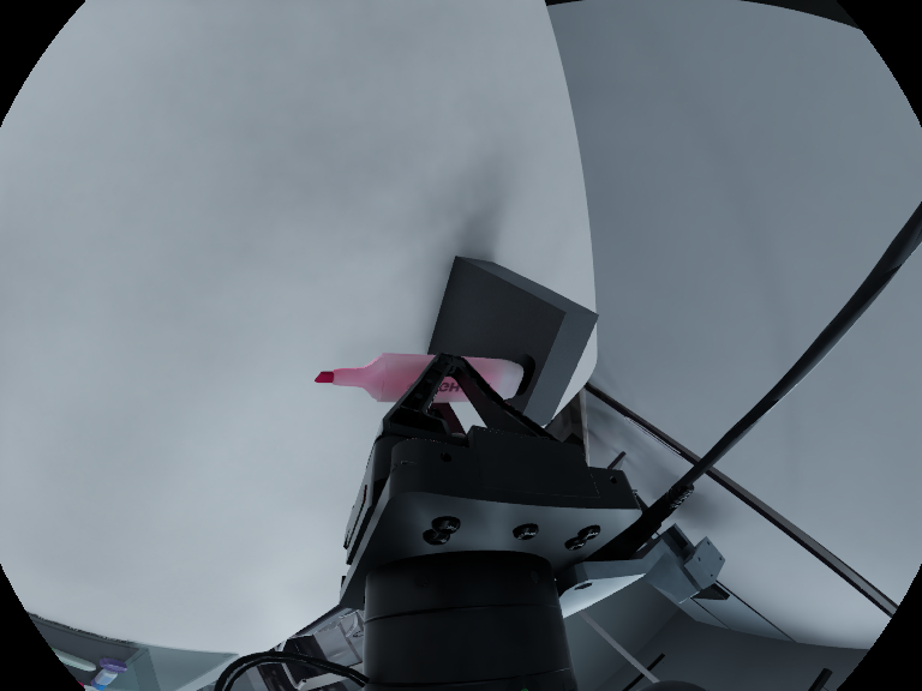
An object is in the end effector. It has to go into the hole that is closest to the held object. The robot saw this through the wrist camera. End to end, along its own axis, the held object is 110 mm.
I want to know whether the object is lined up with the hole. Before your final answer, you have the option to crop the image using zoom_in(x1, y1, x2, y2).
zoom_in(370, 270, 590, 490)
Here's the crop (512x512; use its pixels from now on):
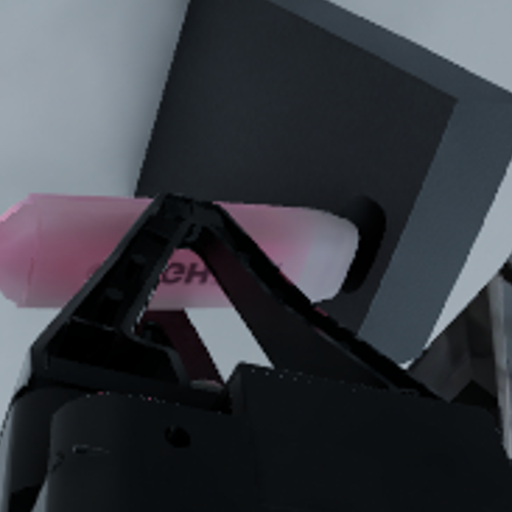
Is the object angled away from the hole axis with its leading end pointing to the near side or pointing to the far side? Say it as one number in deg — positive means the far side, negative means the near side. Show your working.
If it were straight, the object would be seen about 40° from end-on
It's seen about 49° from end-on
Its rear end leans 49 - 40 = 9° to the far side, so its leading end points to the near side
Final answer: -9
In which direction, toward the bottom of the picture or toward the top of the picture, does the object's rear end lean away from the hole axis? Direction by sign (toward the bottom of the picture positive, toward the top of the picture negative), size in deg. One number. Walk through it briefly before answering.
Leading end at (338, 258)
50 mm back along its center line: (159, 256)
If it were straight, that would be at (180, 286)
The difference has a component of 33.2 px toward the top of the picture
At about 4.82 px/mm, that's 33.2 / 4.82 = 6.9 mm
Its rear end leans asin(6.9 / 50) = 8° that way, so its leading end points toward the bottom of the picture
Final answer: -8
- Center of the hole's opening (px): (353, 244)
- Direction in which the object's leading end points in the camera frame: [0.84, 0.07, 0.53]
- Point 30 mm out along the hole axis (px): (271, 257)
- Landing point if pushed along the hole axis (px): (361, 254)
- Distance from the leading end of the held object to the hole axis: 3.6 mm
